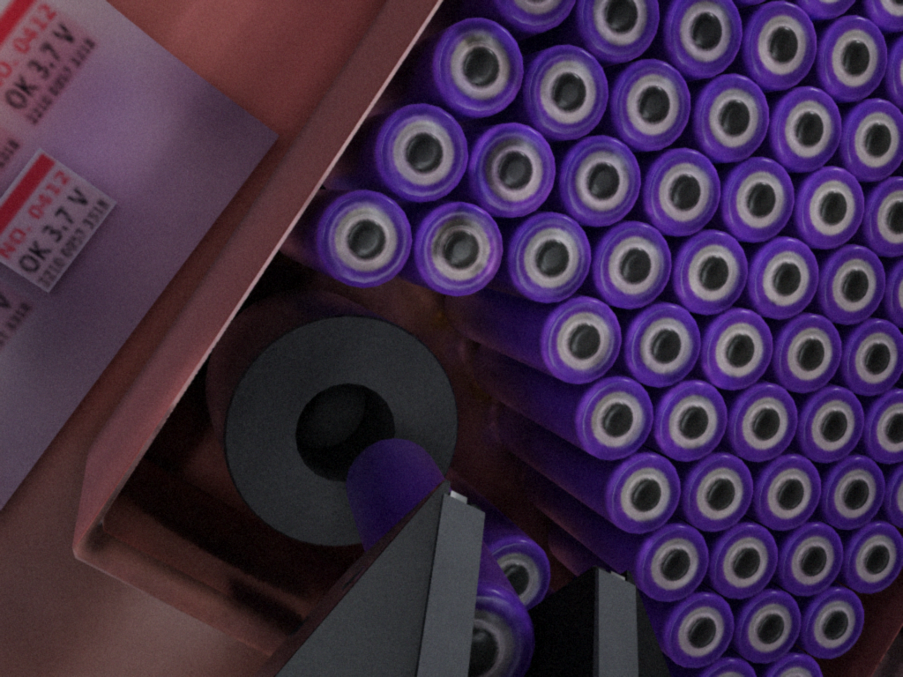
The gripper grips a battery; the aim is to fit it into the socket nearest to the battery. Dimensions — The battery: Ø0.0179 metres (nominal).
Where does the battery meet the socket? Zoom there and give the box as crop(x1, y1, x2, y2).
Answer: crop(230, 310, 510, 590)
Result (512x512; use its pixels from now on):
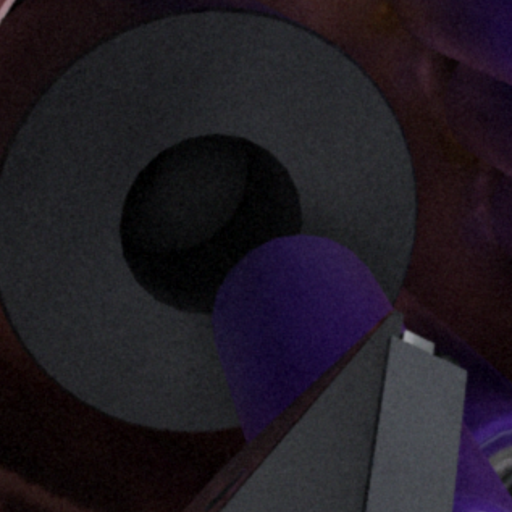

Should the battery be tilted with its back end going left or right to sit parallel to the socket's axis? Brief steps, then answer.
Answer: Leading end at [295, 313]
10 mm back along its center line: [311, 347]
If it were straight, that would be at [321, 342]
The difference has a component of 9.6 px left
At about 9.63 px/mm, that's 9.6 / 9.63 = 1.0 mm
Its back end leans asin(1.0 / 10) = 6° that way, so its leading end points right
Answer: right

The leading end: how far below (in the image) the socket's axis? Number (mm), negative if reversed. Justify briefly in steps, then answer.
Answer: Leading end at [295, 313], socket at [212, 224]
Gap along the axis ≈ 12.9 mm
Pushed straight in, it lands at [266, 279]
Its miss has a component of 59.5 px down in the image
Scale that way ≈ 8.62 px/mm
Offset = 59.5 / 8.62 = 6.9 mm
Answer: +6.9

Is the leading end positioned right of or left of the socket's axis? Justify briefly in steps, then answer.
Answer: Leading end at [295, 313], socket at [212, 224]
Gap along the axis ≈ 12.9 mm
Pushed straight in, it lands at [266, 279]
Its miss has a component of 53.3 px right
Scale that way ≈ 8.74 px/mm
Offset = 53.3 / 8.74 = 6.1 mm
Answer: right

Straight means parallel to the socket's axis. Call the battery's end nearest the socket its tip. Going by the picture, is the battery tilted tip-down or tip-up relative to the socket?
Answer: tip-up

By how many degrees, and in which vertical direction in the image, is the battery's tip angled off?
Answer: 2° up

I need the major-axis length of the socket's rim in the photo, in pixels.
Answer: 186 px

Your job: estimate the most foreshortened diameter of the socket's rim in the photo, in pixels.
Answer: 173 px

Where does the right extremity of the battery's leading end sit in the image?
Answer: [379, 307]

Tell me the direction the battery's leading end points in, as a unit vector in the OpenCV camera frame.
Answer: [-0.22, -0.20, 0.96]
